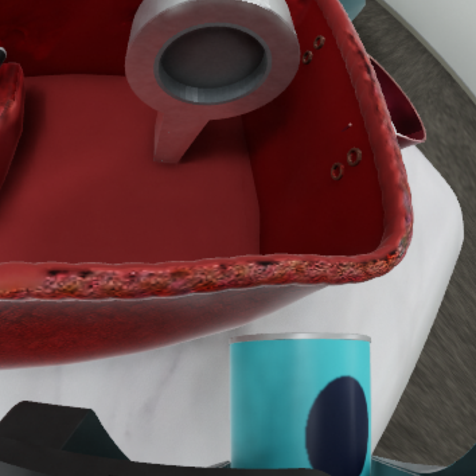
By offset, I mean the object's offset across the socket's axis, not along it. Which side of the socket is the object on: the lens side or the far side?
the far side
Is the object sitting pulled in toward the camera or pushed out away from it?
Pushed out away from the camera, 5 mm.
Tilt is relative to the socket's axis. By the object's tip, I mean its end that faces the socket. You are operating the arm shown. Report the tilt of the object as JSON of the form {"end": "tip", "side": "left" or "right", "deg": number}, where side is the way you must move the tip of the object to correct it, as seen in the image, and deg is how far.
{"end": "tip", "side": "left", "deg": 8}
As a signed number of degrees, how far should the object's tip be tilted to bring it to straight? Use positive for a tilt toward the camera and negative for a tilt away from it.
+3°
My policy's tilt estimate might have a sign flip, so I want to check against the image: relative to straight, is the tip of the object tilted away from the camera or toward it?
The tip is tilted away from the camera.
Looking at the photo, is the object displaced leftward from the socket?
No
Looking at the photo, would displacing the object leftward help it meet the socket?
Yes
